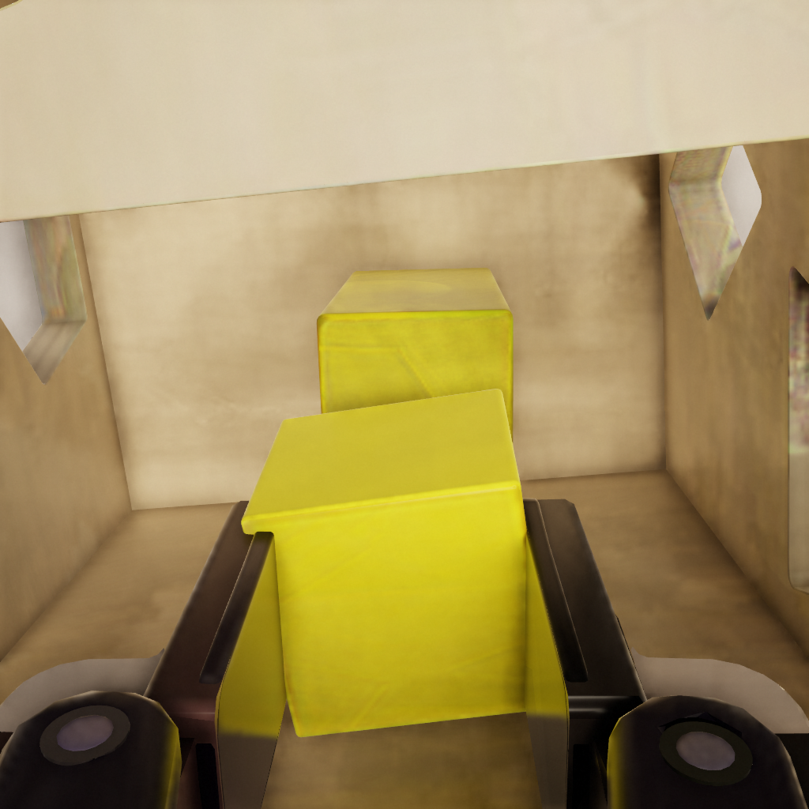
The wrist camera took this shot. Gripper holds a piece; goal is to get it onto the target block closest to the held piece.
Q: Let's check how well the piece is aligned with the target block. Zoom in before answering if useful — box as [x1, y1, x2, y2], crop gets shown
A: [120, 250, 600, 730]
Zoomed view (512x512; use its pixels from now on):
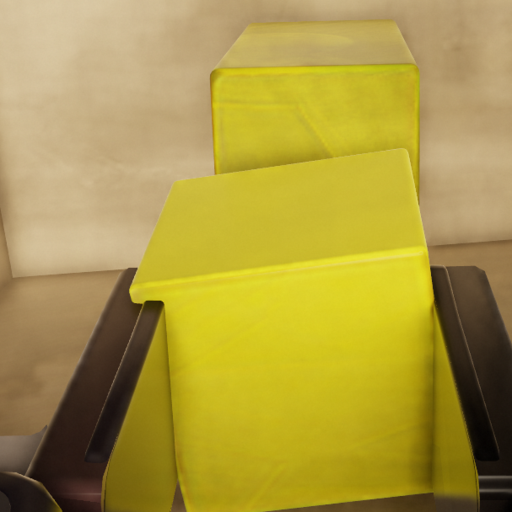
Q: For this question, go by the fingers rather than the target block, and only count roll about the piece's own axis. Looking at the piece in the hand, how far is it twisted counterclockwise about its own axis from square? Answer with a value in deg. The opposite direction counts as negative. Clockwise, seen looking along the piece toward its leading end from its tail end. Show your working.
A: Across its leading end, its midline runs from [195, 281] to [421, 251]
Square in the fingers, that would run from [193, 266] to [422, 267]
So it's rolled about 9° counterclockwise
Final answer: 9
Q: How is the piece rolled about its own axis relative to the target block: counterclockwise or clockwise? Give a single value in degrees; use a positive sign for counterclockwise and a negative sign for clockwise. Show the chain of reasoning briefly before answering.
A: Across its leading end, its midline runs from [195, 281] to [421, 251]
Matched to the target block, that would run from [193, 268] to [422, 265]
So it's rolled about 8° counterclockwise
Final answer: 8
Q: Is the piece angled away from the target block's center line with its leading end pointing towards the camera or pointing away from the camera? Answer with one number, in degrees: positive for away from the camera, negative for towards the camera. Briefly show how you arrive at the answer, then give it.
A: If it were straight, the piece would be seen about 21° from end-on
It's seen about 28° from end-on
Its tail end leans 28 - 21 = 7° away from the camera, so its leading end points towards the camera
Final answer: -7
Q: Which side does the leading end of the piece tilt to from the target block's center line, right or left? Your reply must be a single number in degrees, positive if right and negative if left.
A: -1
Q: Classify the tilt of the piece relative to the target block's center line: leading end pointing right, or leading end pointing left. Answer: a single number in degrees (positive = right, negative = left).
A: -1
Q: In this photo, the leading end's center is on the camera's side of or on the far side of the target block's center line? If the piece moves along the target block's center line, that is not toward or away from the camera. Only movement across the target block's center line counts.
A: Far side
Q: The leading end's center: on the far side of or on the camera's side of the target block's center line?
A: Far side
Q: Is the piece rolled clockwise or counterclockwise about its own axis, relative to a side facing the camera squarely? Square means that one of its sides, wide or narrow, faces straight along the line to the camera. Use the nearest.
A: Counterclockwise
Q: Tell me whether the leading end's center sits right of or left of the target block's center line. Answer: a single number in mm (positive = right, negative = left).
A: -0.1
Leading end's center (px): [307, 266]
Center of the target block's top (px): [316, 168]
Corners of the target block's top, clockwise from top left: [207, 69], [421, 64], [420, 263], [218, 266]
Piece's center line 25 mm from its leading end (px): [301, 378]
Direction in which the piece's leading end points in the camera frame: [0.03, -0.37, 0.93]
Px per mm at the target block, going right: 7.1
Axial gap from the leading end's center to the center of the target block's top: 15.0 mm
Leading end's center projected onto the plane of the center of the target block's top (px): [310, 229]
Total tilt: 6°
